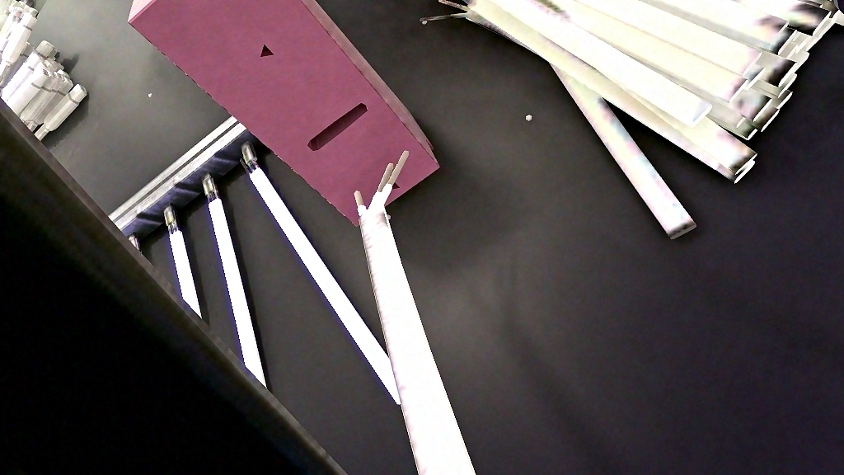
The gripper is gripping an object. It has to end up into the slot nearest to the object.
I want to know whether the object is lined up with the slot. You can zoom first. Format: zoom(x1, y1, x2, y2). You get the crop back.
zoom(130, 0, 530, 400)
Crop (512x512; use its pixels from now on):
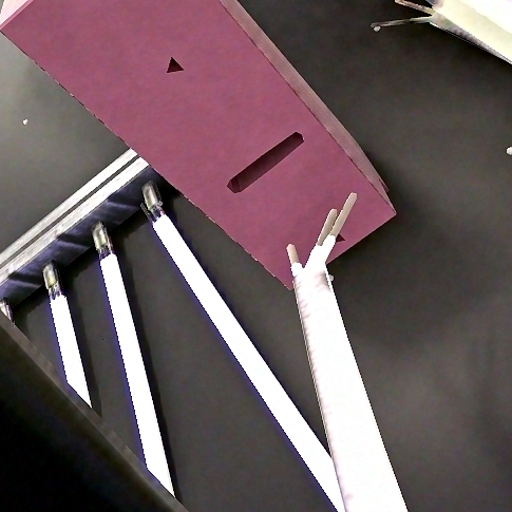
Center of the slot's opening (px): (265,162)
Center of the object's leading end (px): (322,221)
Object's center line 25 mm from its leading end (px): (337,260)
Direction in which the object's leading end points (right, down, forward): [-0.21, -0.45, 0.87]
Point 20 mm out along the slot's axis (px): (278,201)
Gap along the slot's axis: 24.7 mm
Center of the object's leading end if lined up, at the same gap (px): (281,211)
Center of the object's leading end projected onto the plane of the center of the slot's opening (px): (303,172)
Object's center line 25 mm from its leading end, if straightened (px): (345,281)
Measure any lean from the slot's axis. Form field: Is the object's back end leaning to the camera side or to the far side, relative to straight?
The back end leans 14.2° to the camera side.
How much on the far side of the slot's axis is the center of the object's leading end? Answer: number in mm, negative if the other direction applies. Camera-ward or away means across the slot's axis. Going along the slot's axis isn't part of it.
7.0
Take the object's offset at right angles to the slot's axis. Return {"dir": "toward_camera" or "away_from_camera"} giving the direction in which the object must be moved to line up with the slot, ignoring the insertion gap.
{"dir": "toward_camera"}
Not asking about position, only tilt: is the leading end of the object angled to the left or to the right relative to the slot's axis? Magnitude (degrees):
Right, 0.1°
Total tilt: 14.2°
